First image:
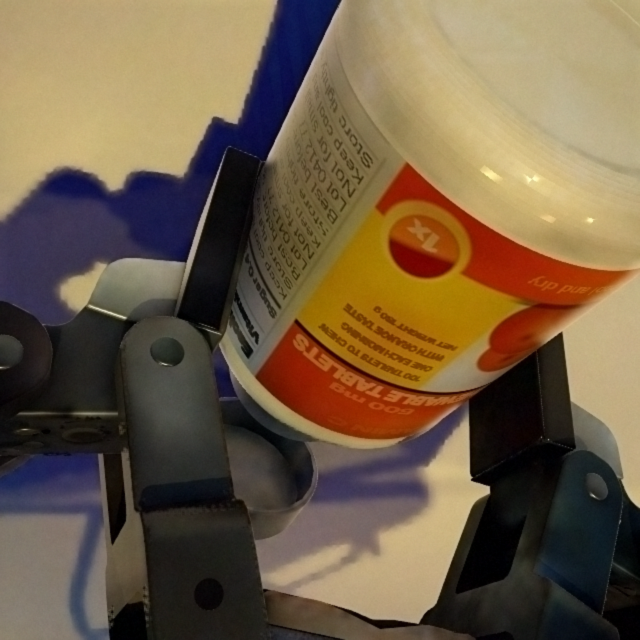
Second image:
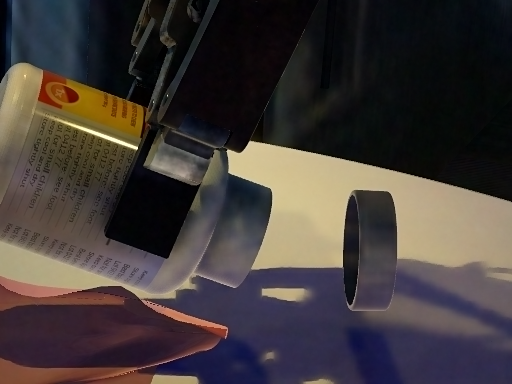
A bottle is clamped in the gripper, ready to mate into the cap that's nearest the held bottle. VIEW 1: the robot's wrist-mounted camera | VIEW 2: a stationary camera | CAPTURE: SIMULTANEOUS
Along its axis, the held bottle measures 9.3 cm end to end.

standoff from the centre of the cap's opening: 34 mm
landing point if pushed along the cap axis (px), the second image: (352,240)
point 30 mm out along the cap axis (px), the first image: (300,374)
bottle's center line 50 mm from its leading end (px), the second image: (108,186)
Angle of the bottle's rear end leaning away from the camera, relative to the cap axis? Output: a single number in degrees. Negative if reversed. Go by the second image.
-8
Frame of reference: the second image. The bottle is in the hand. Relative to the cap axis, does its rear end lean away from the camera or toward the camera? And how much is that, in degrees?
toward, 8°
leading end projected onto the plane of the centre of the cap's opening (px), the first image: (244,460)
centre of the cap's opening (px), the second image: (351,250)
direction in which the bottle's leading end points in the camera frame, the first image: [-0.39, 0.51, 0.76]
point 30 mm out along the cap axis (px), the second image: (260,247)
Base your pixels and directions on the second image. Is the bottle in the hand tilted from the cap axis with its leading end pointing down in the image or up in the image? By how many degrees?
down, 18°
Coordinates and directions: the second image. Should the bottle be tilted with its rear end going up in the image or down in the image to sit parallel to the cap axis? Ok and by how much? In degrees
down, 18°
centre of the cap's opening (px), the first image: (252,451)
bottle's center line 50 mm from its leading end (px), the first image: (403,246)
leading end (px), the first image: (299,372)
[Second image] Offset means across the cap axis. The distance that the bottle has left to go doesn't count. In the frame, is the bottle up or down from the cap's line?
It's up from the line in the frame.
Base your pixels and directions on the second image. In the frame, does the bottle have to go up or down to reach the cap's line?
It has to go down in the frame.
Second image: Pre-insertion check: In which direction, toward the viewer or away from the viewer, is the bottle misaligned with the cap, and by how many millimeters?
Toward the viewer, 3 mm
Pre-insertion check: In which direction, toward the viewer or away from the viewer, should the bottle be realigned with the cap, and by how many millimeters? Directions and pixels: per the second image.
Away from the viewer, 3 mm
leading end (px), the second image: (251,237)
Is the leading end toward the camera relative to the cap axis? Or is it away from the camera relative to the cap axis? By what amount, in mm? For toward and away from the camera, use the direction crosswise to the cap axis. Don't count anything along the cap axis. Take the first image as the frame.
toward, 4 mm
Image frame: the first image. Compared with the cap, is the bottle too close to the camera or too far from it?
Too close
